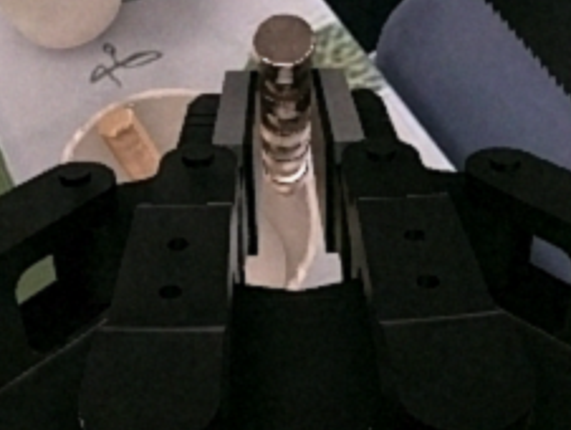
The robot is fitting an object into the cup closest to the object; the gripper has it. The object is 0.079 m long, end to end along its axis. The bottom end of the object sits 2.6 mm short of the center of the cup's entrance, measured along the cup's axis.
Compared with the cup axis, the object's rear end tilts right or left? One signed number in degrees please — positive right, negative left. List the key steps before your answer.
Lower end at (285, 183)
50 mm back along its center line: (285, 106)
If it were straight, that would be at (280, 111)
The difference has a component of 5.6 px right
At about 4.61 px/mm, that's 5.6 / 4.61 = 1.2 mm
Its rear end leans asin(1.2 / 50) = 1° that way, so its lower end points left
Final answer: 1
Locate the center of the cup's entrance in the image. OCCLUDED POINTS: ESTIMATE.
(178, 209)
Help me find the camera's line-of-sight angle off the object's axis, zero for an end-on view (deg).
19°
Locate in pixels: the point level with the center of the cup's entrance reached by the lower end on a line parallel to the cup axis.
(286, 186)
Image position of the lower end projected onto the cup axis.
(176, 206)
